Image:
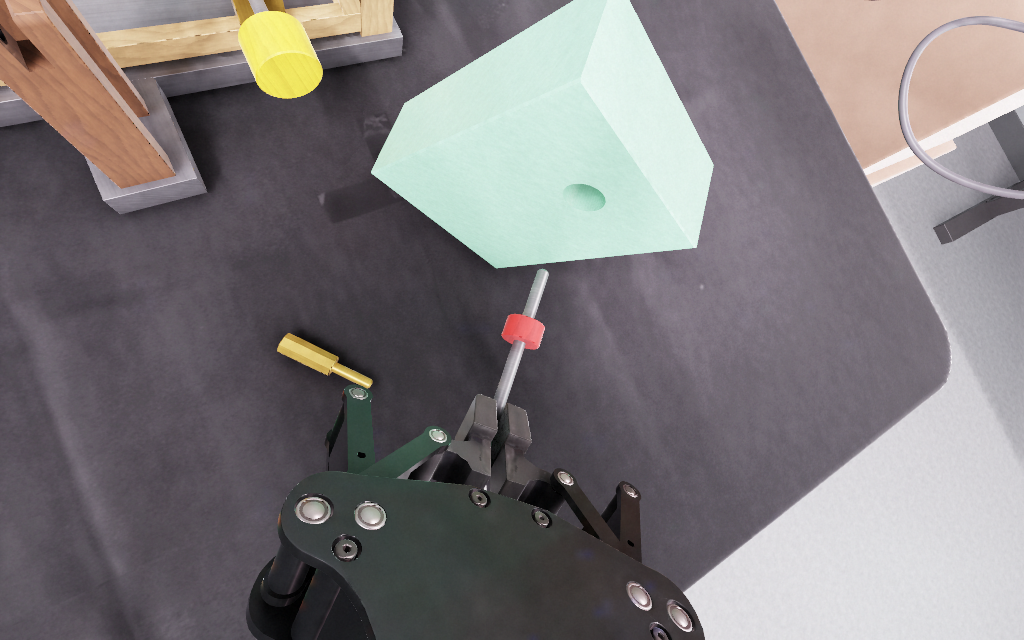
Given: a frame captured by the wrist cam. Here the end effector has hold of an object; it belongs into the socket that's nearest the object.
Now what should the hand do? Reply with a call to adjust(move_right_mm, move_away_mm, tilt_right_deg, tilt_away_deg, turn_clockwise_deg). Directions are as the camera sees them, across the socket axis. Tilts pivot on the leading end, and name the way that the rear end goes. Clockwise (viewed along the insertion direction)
adjust(6.1, -4.6, 1, -1, 0)

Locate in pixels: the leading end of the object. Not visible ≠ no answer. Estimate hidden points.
(543,270)

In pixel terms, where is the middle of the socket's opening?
(583,198)

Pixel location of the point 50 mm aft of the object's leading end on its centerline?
(500,398)

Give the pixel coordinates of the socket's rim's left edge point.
(562,191)

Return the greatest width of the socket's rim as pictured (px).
44 px

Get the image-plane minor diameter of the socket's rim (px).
26 px

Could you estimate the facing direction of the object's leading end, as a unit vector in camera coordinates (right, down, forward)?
[0.32, -0.91, 0.28]

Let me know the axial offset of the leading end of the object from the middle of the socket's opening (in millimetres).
31.8 mm

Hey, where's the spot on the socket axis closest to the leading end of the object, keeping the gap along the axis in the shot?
(561,270)

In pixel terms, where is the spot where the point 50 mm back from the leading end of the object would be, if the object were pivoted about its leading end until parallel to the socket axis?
(502,399)

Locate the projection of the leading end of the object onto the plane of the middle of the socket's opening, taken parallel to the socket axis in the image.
(566,200)

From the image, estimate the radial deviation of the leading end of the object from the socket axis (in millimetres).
7.7 mm
